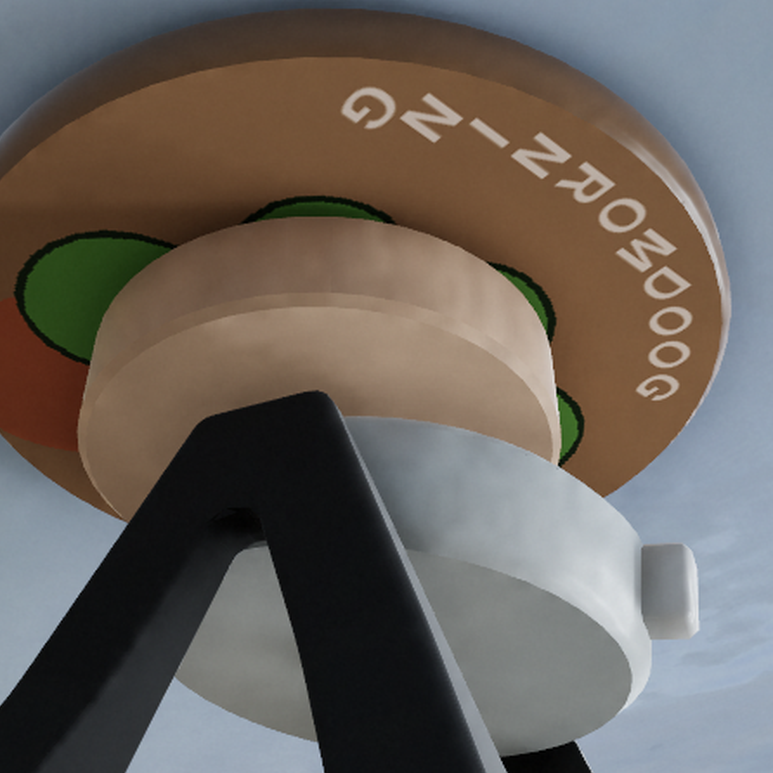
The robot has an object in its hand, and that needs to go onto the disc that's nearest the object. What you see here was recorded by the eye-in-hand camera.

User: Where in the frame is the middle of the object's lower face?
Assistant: (403, 543)
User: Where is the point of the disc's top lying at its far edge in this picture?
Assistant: (326, 587)
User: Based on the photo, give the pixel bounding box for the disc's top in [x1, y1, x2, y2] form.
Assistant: [74, 299, 563, 586]
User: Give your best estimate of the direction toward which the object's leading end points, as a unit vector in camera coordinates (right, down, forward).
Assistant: [0.10, -0.74, 0.66]
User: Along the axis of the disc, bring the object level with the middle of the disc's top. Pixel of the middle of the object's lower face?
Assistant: (402, 480)
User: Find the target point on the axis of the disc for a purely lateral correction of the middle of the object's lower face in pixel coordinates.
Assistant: (320, 526)
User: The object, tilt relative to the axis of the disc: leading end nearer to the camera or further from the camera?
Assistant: Nearer
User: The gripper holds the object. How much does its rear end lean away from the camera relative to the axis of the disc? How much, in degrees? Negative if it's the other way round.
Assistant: +3
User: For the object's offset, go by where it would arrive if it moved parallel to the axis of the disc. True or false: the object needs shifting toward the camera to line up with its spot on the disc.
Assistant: True
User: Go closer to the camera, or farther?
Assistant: Closer.
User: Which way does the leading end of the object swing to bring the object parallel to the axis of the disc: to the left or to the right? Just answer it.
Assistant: Left
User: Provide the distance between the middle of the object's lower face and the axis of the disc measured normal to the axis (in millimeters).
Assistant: 10 mm
